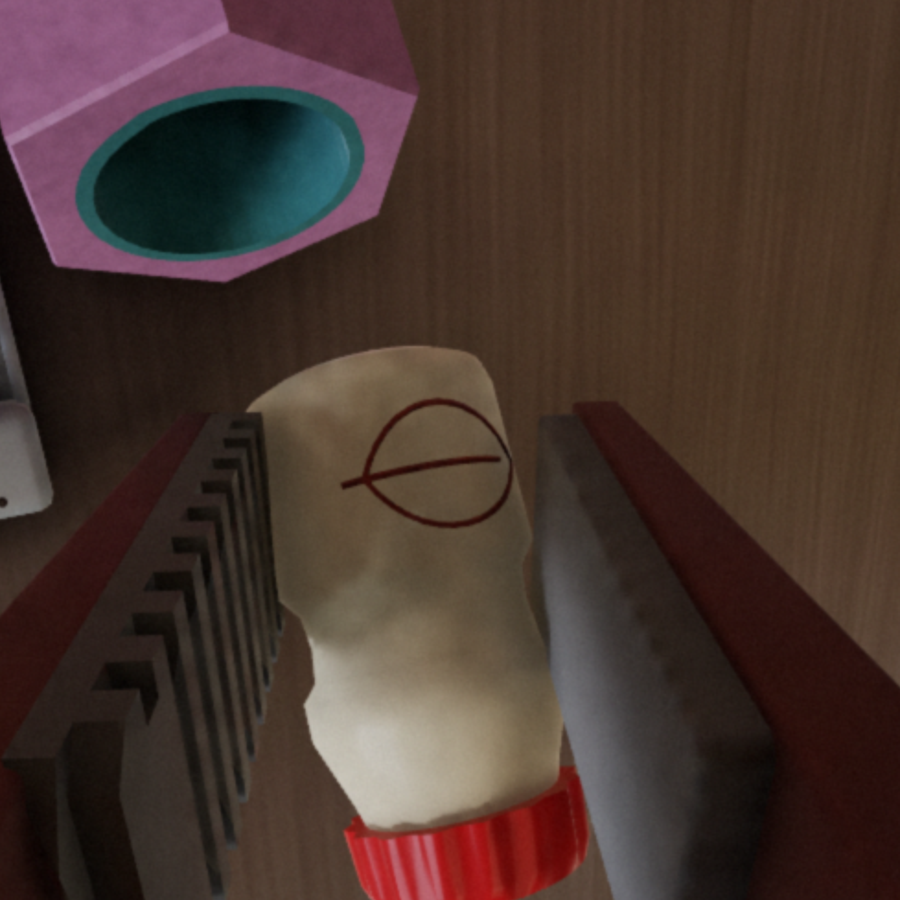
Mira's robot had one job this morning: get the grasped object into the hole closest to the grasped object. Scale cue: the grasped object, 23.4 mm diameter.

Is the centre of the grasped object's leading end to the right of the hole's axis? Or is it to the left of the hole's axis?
Right
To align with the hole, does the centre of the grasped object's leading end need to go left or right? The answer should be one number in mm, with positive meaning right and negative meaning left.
-6.7
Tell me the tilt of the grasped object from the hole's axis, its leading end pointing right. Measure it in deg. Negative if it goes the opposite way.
3
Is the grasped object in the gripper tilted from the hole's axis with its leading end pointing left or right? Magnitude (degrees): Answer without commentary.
3° right
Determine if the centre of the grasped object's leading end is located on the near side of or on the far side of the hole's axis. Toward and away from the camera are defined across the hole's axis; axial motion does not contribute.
Near side
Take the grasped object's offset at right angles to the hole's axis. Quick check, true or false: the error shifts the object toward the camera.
True
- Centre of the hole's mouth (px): [226, 186]
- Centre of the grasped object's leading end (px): [362, 386]
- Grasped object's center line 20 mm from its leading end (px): [413, 598]
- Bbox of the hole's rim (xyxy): [93, 98, 348, 253]
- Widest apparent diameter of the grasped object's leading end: 245 px
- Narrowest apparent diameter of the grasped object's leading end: 73 px
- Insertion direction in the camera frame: [-0.29, -0.95, 0.10]
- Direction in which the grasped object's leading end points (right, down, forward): [-0.24, -0.97, 0.11]
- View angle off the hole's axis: 59°
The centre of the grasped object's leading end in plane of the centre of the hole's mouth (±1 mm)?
No
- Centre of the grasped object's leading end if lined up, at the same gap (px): [292, 408]
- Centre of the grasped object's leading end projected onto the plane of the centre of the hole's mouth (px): [294, 164]
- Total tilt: 3°
